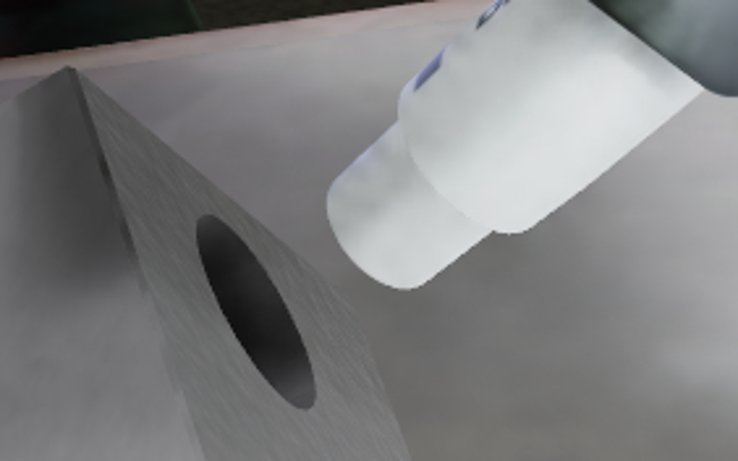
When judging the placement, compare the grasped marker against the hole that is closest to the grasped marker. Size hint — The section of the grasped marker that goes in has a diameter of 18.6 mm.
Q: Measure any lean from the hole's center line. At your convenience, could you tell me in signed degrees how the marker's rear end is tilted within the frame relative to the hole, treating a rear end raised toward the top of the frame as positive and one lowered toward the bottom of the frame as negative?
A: +9°
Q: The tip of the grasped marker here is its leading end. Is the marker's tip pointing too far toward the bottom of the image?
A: Yes
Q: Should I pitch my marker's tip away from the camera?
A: No.
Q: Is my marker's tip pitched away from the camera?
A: Yes.
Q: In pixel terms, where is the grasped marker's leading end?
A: [373, 236]
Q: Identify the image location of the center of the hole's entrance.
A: [256, 311]
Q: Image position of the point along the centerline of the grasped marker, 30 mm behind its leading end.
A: [582, 57]
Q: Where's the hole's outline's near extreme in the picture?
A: [230, 326]
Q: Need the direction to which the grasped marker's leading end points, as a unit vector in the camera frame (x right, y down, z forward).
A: [-0.62, 0.56, 0.55]
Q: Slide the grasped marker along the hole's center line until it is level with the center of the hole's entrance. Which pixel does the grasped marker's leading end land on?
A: [252, 304]
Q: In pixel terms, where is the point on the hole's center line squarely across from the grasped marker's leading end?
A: [378, 243]
